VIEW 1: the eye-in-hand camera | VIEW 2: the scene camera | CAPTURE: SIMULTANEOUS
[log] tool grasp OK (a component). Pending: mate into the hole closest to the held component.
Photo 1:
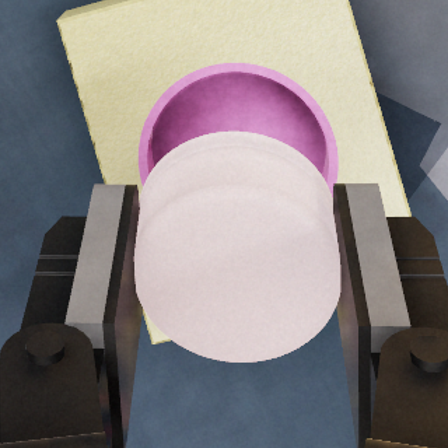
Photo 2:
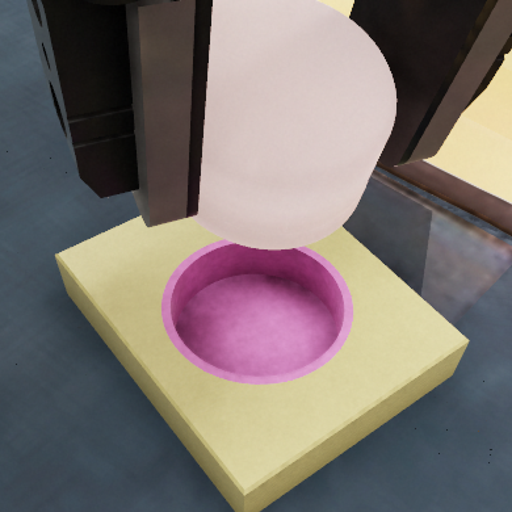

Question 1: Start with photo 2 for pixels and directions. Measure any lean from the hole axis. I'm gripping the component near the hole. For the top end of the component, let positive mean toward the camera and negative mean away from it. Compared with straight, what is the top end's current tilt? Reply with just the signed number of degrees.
14.2
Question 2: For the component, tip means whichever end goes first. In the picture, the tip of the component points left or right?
left
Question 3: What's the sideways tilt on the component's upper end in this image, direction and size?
Right, 7.0°
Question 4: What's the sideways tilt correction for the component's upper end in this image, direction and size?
Left, 7.0°
